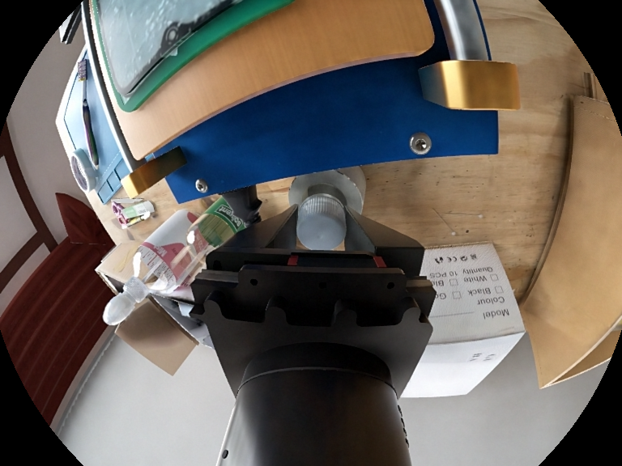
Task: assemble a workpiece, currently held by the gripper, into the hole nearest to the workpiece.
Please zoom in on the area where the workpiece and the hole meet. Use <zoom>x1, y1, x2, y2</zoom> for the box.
<zoom>270, 150, 370, 250</zoom>
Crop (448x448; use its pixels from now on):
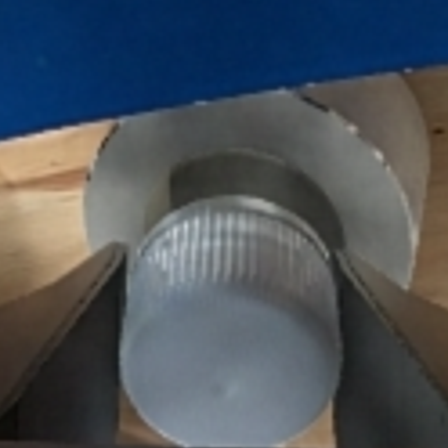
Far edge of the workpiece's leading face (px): (200, 360)
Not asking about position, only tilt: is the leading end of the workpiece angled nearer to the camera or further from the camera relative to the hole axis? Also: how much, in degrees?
5 degrees further
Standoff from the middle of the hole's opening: 8.6 mm
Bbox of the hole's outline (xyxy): [143, 148, 345, 327]
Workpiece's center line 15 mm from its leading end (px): (231, 341)
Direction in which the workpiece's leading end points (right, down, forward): [0.05, -0.61, 0.79]
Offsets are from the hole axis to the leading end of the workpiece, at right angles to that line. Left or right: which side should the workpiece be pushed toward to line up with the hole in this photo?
left
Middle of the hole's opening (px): (242, 241)
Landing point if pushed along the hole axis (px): (245, 257)
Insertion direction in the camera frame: [0.27, -0.60, 0.75]
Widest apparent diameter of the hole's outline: 207 px
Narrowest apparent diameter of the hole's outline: 173 px
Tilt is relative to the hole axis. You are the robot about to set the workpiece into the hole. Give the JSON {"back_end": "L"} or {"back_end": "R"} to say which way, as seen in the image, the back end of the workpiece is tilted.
{"back_end": "R"}
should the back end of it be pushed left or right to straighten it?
left
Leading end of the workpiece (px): (232, 285)
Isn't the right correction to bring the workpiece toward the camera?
Yes
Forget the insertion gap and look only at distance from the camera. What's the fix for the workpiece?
Move it toward the camera.
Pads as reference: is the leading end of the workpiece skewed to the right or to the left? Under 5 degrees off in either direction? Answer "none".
none
